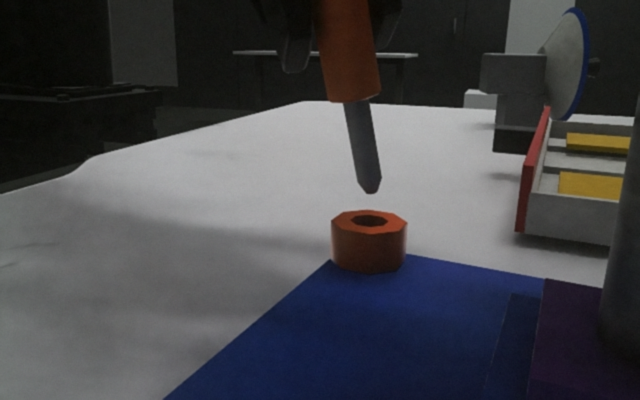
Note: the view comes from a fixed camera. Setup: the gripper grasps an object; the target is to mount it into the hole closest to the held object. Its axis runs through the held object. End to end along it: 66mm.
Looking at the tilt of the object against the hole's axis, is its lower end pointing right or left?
Right

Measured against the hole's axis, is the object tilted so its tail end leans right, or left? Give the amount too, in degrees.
Left, 12 deg

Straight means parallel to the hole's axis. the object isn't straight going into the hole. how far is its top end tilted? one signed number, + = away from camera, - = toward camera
-6°

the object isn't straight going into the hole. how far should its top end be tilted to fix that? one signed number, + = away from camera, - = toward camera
+6°
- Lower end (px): (371, 192)
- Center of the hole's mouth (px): (369, 220)
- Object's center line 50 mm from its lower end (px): (339, 8)
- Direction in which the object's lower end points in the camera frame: [0.20, 0.92, 0.35]
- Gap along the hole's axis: 7.5 mm
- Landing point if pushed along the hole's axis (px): (370, 217)
